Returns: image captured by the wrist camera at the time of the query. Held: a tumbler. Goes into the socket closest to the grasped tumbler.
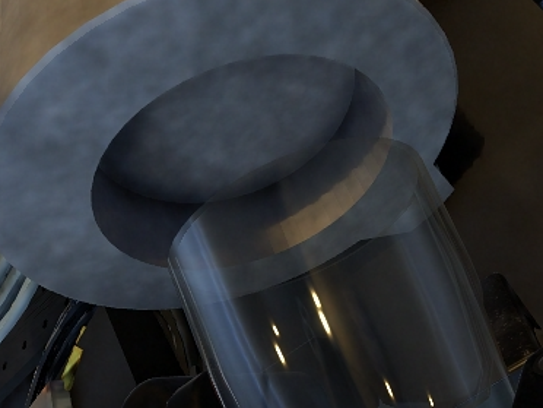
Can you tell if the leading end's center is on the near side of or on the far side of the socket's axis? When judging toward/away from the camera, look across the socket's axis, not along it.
far side

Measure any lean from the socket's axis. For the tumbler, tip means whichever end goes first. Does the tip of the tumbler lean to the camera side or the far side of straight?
It leans to the camera side, by 6.1°.

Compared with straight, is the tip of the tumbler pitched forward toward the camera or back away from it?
The tip is pitched forward toward the camera.

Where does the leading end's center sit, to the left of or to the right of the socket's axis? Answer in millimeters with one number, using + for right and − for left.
6.9

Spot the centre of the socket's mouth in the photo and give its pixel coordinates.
[257, 178]

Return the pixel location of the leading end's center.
[305, 225]

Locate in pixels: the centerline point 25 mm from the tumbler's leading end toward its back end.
[340, 306]

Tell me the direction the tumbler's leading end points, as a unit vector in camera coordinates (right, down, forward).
[-0.40, -0.74, 0.54]

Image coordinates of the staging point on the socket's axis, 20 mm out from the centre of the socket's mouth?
[282, 240]

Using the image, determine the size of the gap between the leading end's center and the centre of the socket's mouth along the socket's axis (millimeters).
5.5

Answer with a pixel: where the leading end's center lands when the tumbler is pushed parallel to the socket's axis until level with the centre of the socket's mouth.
[299, 211]

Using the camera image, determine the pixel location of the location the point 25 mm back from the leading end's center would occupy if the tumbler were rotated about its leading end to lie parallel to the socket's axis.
[339, 302]
